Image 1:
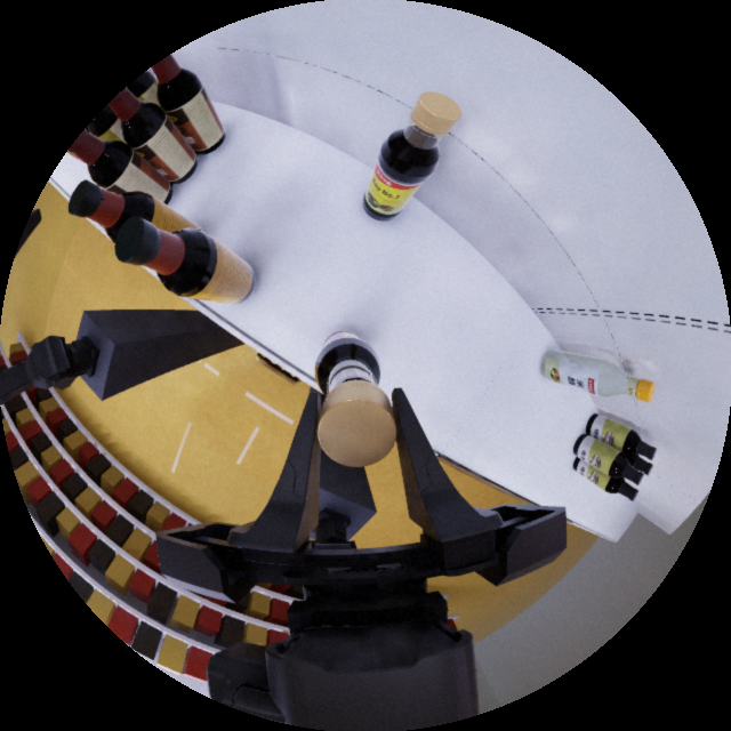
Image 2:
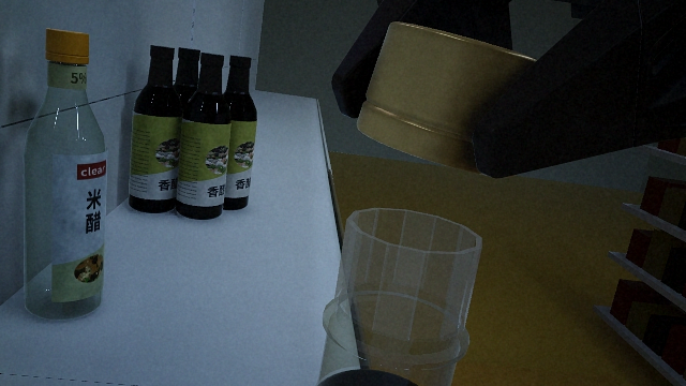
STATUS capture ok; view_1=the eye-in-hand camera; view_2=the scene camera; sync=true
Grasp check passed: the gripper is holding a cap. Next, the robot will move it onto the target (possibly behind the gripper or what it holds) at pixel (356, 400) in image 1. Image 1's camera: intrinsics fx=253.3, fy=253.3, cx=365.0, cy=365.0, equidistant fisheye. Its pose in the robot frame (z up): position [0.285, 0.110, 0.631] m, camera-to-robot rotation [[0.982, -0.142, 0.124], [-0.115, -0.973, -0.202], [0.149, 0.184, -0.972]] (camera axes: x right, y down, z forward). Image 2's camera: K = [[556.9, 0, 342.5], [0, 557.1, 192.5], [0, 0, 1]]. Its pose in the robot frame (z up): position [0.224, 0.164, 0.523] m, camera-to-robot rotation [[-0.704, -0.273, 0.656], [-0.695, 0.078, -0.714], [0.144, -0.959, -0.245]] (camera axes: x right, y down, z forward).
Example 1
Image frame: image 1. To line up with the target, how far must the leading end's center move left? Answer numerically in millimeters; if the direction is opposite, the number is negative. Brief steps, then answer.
Leading end at [357, 412], target at [356, 400]
Gap along the axis ≈ 19.3 mm
Pushed straight on, it lands at [353, 401]
Its miss has a component of 2.6 px left
Scale that way ≈ 1.64 px/mm
Offset = 2.6 / 1.64 = 1.6 mm
Final answer: -1.6
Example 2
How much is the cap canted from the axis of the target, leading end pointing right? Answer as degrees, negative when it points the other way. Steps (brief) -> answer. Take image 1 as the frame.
Leading end at [357, 412]
20 mm back along its center line: [358, 431]
If it were straight, that would be at [362, 428]
The difference has a component of 4.8 px left
At about 2.15 px/mm, that's 4.8 / 2.15 = 2.2 mm
Its back end leans asin(2.2 / 20) = 6° that way, so its leading end points right
Final answer: 6
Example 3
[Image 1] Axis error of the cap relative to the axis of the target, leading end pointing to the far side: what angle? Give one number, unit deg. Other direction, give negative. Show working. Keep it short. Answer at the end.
Leading end at [357, 412]
20 mm back along its center line: [358, 431]
If it were straight, that would be at [362, 428]
The difference has a component of 2.4 px to the far side
At about 1.92 px/mm, that's 2.4 / 1.92 = 1.2 mm
Its back end leans asin(1.2 / 20) = 3° that way, so its leading end points to the near side
Final answer: -3
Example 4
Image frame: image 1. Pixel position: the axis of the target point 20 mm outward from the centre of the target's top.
[360, 412]
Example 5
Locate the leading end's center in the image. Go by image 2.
[435, 150]
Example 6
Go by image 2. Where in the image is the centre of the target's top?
[414, 228]
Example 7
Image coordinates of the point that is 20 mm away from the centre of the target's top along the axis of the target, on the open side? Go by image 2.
[430, 145]
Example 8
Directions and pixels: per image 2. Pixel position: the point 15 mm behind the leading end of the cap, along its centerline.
[456, 85]
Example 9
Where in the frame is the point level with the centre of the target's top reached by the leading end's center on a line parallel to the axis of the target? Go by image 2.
[420, 230]
